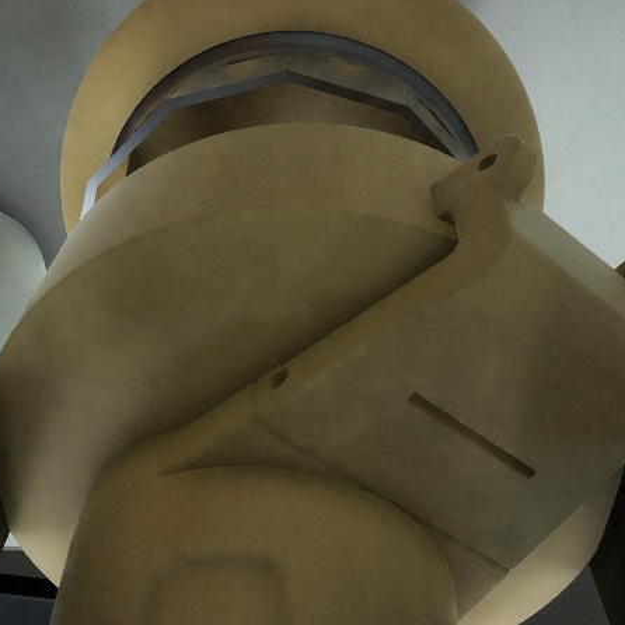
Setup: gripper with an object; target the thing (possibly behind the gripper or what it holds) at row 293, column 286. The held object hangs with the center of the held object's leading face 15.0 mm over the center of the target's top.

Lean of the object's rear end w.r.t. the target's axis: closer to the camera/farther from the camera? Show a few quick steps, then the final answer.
If it were straight, the object would be seen about 31° from end-on
It's seen about 39° from end-on
Its rear end leans 39 - 31 = 8° farther from the camera, so its leading end points closer to the camera
Final answer: farther
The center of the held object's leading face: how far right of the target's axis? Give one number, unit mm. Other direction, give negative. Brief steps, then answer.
Leading end at [308, 374], target at [286, 293]
Gap along the axis ≈ 15.0 mm
Pushed straight on, it lands at [312, 321]
Its miss has a component of 29.6 px right
Scale that way ≈ 6.9 px/mm
Offset = 29.6 / 6.9 = 4.3 mm
Final answer: 4.3
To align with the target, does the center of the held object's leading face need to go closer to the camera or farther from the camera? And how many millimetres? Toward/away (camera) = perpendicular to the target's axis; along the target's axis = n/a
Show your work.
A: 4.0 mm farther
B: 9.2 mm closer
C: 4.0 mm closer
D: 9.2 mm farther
Leading end at [308, 374], target at [286, 293]
Gap along the axis ≈ 15.0 mm
Pushed straight on, it lands at [312, 321]
Its miss has a component of 24.9 px farther from the camera
Scale that way ≈ 6.21 px/mm
Offset = 24.9 / 6.21 = 4.0 mm
Final answer: C
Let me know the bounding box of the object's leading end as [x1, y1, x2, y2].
[40, 121, 582, 553]
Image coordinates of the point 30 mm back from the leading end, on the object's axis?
[293, 568]
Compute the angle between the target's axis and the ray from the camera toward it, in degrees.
25°
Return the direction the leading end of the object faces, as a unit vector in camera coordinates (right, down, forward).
[0.04, -0.53, 0.85]
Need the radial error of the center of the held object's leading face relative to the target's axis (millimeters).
5.9 mm
